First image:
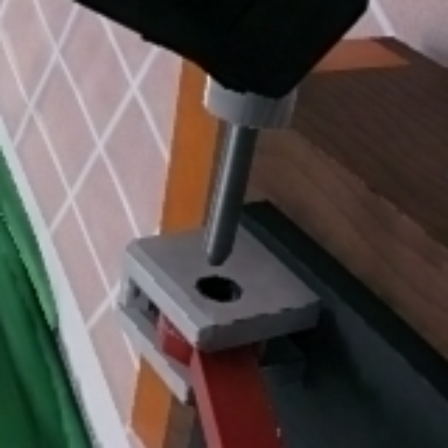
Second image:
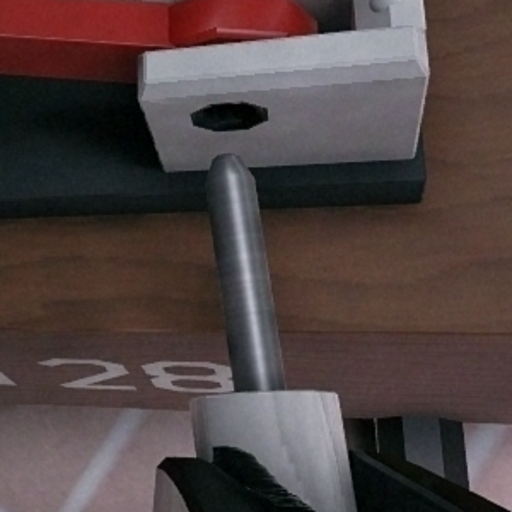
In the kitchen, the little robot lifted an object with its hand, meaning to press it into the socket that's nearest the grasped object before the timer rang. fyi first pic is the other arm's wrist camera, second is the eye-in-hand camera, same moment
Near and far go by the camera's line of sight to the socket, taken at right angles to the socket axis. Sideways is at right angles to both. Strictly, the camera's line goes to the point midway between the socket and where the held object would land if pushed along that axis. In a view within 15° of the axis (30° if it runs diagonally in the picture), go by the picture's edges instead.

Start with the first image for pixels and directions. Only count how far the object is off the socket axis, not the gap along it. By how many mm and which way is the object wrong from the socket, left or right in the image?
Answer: 1.6 mm left
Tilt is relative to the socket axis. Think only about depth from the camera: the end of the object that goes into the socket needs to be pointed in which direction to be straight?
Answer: Away from the camera
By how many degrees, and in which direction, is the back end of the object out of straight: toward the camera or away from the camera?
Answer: 8°, away from the camera
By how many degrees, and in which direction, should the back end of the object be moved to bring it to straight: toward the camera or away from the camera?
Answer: 8°, toward the camera
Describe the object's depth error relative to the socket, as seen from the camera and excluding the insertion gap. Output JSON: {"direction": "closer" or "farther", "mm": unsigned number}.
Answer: {"direction": "closer", "mm": 1.7}
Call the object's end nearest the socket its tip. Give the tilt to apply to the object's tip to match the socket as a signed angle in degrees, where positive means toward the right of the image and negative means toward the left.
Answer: +2°
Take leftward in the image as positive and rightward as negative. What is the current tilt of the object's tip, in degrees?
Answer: 2°
